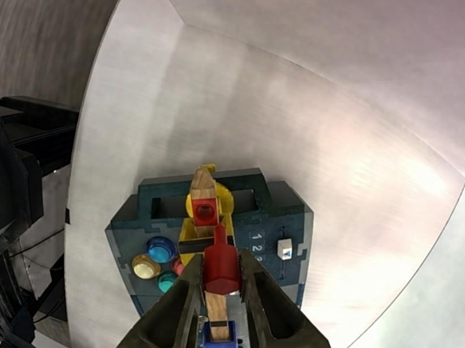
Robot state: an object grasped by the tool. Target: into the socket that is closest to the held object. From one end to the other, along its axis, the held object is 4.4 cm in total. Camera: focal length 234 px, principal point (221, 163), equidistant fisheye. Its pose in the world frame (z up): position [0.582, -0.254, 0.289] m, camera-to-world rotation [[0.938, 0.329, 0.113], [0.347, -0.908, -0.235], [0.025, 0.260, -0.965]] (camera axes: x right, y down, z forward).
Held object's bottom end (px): (220, 224)
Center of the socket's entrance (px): (204, 212)
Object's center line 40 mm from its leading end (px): (222, 280)
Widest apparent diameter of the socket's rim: 18 px
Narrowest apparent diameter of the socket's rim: 16 px
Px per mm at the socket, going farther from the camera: 1.4
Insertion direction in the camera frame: [-0.03, -0.26, 0.97]
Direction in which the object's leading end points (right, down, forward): [-0.03, -0.50, 0.87]
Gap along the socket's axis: 11 mm
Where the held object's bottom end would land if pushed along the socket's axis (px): (219, 215)
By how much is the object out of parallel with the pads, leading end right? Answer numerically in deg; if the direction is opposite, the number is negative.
0
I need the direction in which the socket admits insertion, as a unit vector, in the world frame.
[0.00, 0.00, -1.00]
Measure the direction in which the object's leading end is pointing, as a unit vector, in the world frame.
[-0.09, 0.24, -0.97]
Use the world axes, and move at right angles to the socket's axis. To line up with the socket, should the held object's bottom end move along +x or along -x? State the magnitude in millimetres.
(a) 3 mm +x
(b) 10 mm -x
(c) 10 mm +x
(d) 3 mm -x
b
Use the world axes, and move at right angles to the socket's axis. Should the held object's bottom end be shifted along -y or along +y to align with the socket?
-y
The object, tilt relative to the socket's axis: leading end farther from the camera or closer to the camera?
Closer
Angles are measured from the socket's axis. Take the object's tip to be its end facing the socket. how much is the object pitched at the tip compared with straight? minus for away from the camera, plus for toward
+15°
